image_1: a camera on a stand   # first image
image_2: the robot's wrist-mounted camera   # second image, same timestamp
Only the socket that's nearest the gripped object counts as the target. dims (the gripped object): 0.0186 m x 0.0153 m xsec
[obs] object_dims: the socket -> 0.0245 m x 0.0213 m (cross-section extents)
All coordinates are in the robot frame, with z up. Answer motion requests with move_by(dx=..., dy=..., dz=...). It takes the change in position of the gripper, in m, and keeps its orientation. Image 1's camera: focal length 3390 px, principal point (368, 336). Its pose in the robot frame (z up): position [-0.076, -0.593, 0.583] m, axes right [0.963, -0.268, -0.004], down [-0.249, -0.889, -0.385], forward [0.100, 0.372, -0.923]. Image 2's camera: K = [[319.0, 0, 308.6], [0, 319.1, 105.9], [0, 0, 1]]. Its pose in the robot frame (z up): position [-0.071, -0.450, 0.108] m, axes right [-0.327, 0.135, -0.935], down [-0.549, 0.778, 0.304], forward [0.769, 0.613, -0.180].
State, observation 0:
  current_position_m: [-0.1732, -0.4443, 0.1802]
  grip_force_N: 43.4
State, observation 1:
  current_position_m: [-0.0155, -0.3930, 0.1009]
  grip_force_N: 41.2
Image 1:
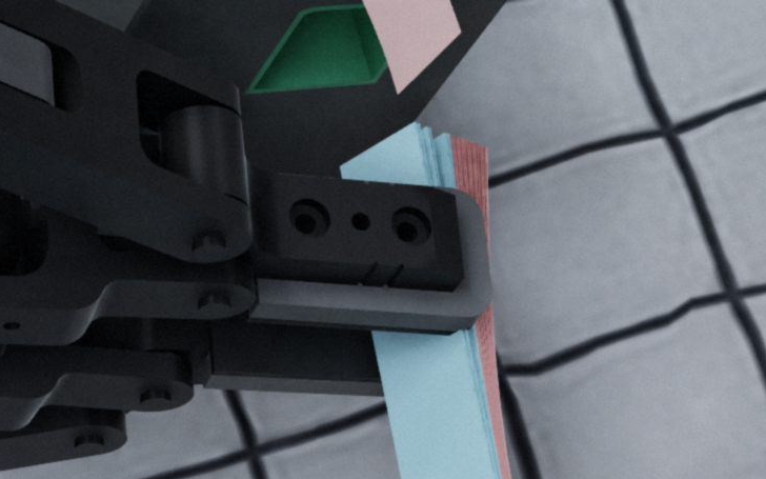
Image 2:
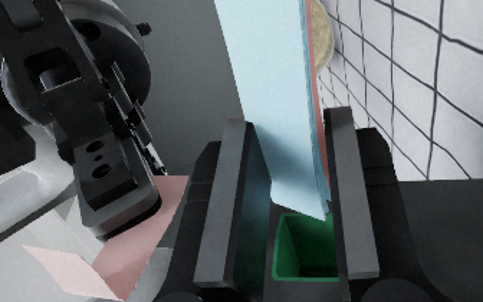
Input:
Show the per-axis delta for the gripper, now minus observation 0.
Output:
[0.1577, 0.0513, -0.0793]
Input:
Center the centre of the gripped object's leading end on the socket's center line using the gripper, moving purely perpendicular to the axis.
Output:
move_by(dx=-0.0066, dy=0.0000, dz=0.0029)
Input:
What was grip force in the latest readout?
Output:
41.2 N
